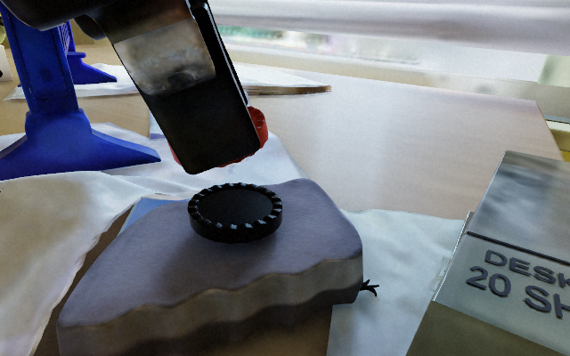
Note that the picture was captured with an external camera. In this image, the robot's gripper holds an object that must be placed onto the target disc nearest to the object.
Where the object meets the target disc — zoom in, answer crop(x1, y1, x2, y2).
crop(120, 90, 300, 270)
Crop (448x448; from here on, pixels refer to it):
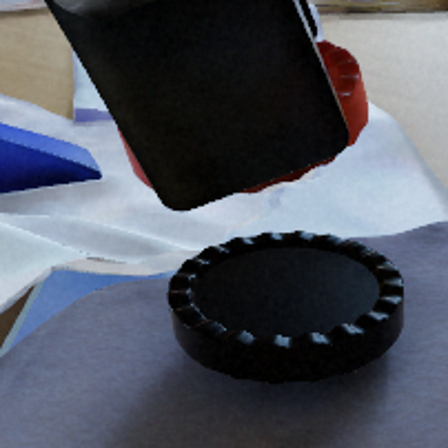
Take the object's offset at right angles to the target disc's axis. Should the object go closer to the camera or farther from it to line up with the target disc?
Closer
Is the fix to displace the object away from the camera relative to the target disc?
No
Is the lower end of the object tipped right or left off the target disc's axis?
right
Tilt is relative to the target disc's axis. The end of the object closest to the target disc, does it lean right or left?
It leans right.
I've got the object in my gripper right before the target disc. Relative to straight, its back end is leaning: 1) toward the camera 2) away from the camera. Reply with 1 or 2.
1
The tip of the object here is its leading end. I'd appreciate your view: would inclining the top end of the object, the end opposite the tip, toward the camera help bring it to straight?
No
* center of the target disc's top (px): [287, 280]
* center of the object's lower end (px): [252, 132]
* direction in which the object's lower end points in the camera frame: [0.14, 0.82, 0.56]
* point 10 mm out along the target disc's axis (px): [286, 212]
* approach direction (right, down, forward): [-0.05, 0.90, 0.43]
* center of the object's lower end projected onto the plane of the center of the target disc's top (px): [256, 261]
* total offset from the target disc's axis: 6.9 mm
